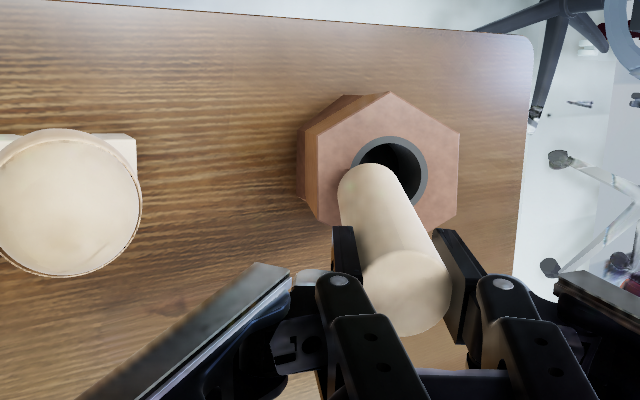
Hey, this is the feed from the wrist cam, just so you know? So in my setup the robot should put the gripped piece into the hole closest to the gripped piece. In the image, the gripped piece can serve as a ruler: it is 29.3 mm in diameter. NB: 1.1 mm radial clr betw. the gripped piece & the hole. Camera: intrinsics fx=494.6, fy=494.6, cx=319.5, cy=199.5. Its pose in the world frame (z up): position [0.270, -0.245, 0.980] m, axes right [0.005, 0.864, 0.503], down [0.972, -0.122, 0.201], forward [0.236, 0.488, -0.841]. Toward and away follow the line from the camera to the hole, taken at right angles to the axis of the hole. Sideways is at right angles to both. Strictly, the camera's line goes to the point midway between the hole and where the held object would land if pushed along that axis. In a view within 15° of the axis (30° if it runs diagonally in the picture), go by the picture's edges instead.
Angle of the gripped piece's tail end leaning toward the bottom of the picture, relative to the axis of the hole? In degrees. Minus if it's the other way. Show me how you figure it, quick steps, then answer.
Leading end at (368, 192)
50 mm back along its center line: (384, 238)
If it were straight, that would be at (399, 214)
The difference has a component of 28.7 px toward the bottom of the picture
At about 2.72 px/mm, that's 28.7 / 2.72 = 10.6 mm
Its tail end leans asin(10.6 / 50) = 12° that way, so its leading end points toward the top of the picture
So: 12
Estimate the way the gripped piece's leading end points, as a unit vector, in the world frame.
[-0.12, 0.48, -0.87]
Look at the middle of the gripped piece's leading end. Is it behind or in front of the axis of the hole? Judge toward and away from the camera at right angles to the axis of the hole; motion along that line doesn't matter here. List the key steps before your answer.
Leading end at (368, 192), hole at (388, 176)
Gap along the axis ≈ 4.3 mm
Pushed straight in, it lands at (366, 191)
Its miss has a component of 11.7 px toward the viewer
Scale that way ≈ 2.04 px/mm
Offset = 11.7 / 2.04 = 5.7 mm
So: In front
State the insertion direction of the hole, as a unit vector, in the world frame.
[0.06, 0.39, -0.92]
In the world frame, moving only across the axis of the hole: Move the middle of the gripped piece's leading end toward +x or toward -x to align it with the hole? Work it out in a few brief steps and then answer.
Move toward the bottom of the picture ≈ -11.2 mm, along [0.86, -0.49, -0.15]
Move away from the viewer ≈ 5.7 mm, along [0.51, 0.78, 0.36]
x: -11.2 × 0.86 + 5.7 × 0.51 = -6.7 mm
So: -x
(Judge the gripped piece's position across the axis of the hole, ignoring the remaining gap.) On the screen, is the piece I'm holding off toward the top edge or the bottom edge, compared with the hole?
bottom
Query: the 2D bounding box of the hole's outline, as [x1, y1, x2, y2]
[356, 143, 421, 209]
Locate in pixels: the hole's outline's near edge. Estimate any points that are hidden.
(360, 160)
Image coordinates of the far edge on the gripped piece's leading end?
(395, 207)
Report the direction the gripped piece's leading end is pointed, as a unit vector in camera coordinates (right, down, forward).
[-0.02, -0.35, 0.94]
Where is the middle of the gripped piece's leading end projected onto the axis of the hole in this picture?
(391, 177)
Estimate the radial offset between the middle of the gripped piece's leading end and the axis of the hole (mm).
12.6 mm
